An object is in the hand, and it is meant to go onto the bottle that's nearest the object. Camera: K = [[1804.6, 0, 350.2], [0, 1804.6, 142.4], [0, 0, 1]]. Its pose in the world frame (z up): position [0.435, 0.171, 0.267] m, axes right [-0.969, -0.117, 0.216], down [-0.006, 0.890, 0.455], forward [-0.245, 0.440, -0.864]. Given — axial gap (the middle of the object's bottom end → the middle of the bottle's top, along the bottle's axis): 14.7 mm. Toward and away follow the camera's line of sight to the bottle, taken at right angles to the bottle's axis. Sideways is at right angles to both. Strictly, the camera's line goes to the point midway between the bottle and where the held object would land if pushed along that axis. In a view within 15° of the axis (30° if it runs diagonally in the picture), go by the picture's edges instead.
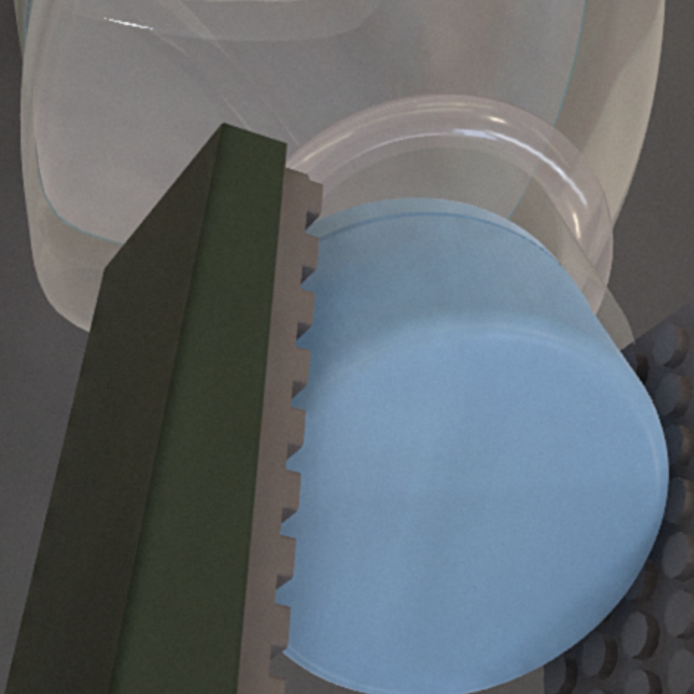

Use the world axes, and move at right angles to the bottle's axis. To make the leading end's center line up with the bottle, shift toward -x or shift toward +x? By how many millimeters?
-x, 6.4 mm

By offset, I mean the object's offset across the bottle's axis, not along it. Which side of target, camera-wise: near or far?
Near.

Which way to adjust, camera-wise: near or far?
Far.

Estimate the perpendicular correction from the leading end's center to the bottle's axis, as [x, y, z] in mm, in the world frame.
[-6.4, -0.2, 0.0]

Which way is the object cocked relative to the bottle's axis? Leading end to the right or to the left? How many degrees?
Left, 1.8 degrees

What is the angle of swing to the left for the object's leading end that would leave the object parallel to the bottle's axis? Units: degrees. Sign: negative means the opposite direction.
-1.8

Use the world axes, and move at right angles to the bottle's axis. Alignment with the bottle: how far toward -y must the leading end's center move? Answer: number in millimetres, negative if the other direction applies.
0.2

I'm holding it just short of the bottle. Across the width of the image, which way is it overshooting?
To the left.

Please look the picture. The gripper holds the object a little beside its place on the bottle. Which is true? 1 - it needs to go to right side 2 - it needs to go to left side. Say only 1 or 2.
1

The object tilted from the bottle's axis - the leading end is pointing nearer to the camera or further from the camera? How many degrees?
Further, 4.3 degrees

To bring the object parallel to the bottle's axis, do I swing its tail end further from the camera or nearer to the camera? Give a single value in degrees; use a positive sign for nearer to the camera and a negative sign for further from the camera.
-4.3

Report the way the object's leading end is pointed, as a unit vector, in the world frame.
[-0.01, 0.08, -1.00]

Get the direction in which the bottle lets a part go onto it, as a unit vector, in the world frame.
[0.00, 0.00, -1.00]

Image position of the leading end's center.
(392, 382)

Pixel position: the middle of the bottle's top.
(425, 278)

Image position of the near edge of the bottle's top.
(356, 119)

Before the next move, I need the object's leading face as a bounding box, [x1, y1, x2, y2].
[188, 194, 586, 554]

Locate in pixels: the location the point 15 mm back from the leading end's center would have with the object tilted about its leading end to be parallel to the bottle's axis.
(443, 505)

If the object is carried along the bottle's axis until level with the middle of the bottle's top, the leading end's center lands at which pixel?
(351, 282)
